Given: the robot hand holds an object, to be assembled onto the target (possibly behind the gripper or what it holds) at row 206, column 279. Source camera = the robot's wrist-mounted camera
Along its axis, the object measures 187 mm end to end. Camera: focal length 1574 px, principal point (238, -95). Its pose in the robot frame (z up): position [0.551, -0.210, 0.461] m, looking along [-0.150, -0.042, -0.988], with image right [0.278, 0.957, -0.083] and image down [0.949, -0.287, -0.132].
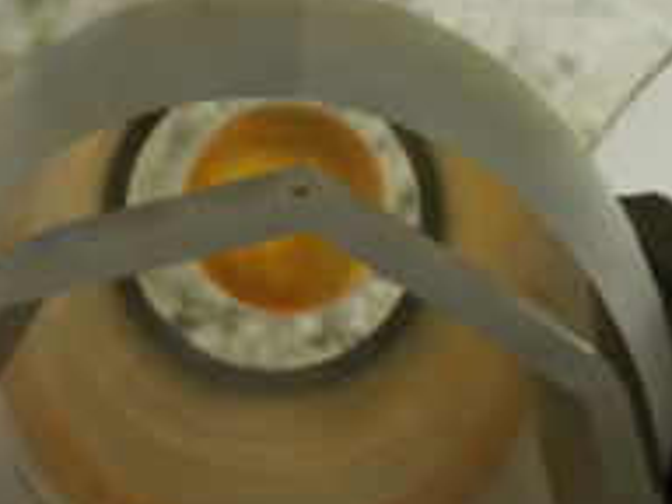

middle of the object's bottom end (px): (273, 217)
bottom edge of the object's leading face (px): (273, 391)
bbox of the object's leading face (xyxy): [104, 48, 442, 391]
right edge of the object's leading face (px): (442, 217)
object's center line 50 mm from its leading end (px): (271, 250)
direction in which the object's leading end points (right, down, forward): [0.03, 0.12, 0.99]

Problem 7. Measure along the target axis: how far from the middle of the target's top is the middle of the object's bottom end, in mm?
Can't tell exactly when looking along the axis: roughly 12 to 39 mm. A look from the side would settle it.
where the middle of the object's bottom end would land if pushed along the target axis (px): (280, 210)
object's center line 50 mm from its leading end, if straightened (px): (247, 244)

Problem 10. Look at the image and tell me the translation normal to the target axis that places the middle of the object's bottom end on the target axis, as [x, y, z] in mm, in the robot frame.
[-0.6, 0.1, 0.0]

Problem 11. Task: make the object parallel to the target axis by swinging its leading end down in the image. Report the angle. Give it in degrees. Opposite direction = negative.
+1

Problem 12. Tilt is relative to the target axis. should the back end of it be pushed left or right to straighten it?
left

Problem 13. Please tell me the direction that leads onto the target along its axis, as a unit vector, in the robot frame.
[0.00, 0.00, -1.00]

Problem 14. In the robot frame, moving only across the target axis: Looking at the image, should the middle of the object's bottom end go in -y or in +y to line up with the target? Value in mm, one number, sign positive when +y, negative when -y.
+0.1

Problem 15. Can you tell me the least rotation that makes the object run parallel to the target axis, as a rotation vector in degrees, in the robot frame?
[3, -2, 0]
